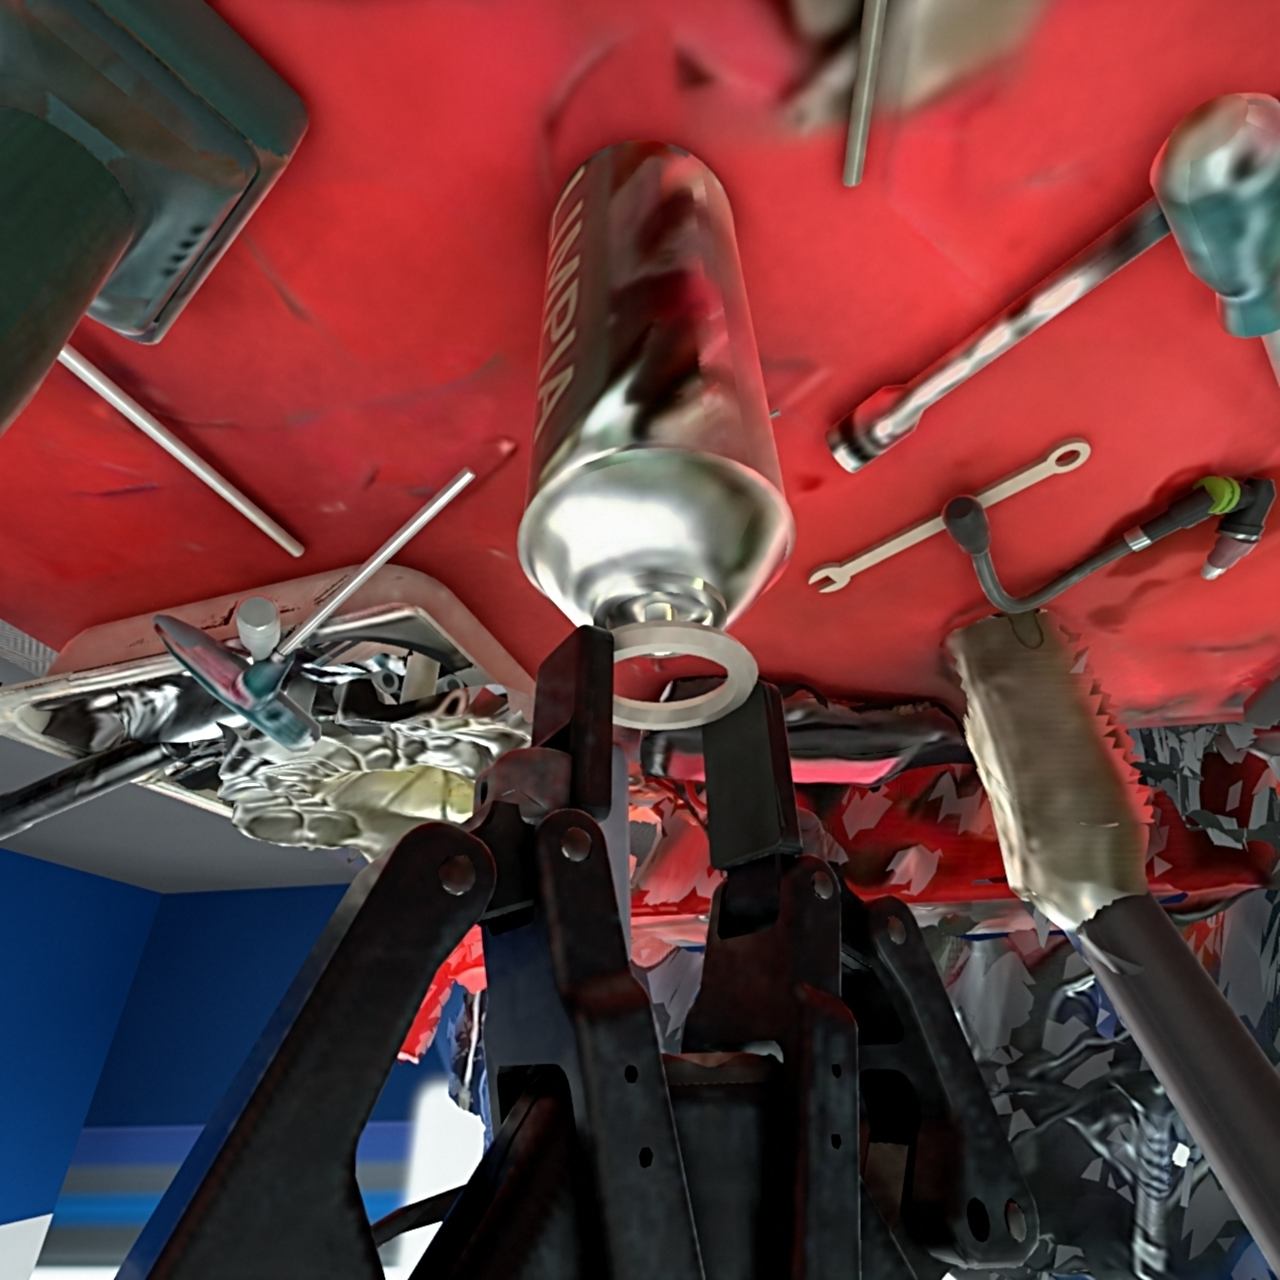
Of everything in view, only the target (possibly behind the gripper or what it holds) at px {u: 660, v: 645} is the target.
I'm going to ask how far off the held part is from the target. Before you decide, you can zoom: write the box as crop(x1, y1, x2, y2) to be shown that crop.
crop(560, 510, 850, 800)
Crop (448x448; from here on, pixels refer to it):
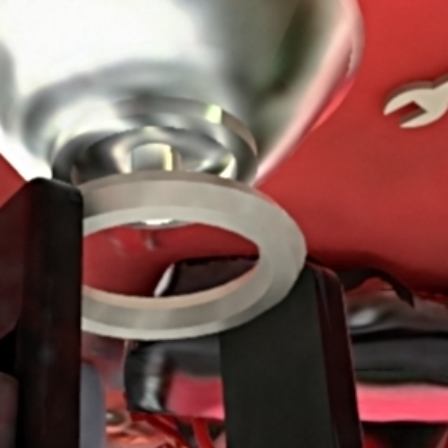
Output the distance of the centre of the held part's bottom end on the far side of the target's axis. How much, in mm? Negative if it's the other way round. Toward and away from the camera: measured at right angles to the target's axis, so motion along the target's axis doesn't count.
4
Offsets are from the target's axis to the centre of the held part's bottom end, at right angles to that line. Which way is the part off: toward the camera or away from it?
Away from the camera, 4 mm.
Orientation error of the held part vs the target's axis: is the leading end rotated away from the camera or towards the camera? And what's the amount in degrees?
Away, 1°
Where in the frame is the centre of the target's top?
[155, 209]
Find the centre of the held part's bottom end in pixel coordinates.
[158, 246]
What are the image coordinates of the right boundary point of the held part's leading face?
[298, 240]
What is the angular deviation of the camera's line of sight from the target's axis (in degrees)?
58°
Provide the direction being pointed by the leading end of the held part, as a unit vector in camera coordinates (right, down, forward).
[-0.01, -0.84, 0.55]
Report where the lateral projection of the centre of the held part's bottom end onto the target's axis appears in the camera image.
[156, 232]
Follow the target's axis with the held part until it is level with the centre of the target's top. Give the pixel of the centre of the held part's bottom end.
[157, 223]
